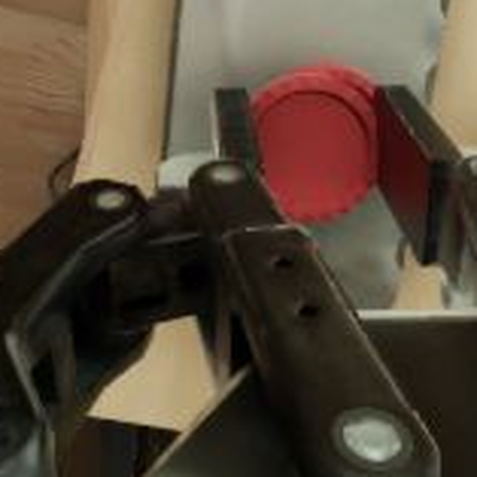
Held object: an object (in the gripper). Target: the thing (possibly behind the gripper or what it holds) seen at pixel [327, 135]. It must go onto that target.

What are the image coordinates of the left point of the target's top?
[258, 138]

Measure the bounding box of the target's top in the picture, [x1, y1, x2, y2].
[259, 69, 395, 199]

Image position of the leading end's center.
[305, 144]

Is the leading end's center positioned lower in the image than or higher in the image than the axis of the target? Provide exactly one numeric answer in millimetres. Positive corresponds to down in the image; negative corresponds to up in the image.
-0.3

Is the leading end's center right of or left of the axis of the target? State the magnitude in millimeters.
Left, 6.7 mm

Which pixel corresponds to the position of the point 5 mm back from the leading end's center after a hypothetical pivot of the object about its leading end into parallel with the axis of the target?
[311, 153]

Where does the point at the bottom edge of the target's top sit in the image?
[324, 200]

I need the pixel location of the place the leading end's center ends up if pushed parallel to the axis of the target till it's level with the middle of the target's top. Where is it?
[299, 135]

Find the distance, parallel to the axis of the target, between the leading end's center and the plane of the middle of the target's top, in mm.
5.5 mm

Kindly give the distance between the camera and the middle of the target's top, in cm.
18.3 cm

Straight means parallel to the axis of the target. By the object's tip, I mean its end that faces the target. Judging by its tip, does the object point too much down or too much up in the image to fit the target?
down

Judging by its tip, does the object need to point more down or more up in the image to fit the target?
up
